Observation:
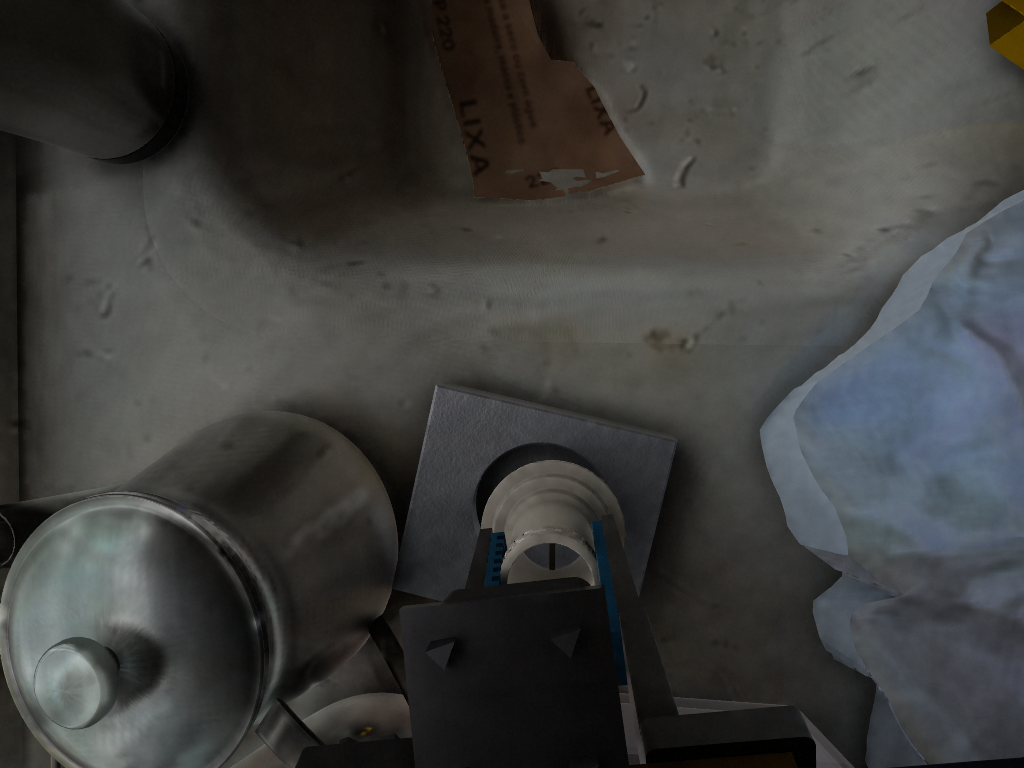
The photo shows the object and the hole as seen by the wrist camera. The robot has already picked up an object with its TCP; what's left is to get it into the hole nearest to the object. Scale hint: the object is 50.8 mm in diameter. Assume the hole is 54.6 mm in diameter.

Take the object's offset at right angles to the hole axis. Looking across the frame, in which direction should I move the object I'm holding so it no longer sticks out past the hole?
To the left.
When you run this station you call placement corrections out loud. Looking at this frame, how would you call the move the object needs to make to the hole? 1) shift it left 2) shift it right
1
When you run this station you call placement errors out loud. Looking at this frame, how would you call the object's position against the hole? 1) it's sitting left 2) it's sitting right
2
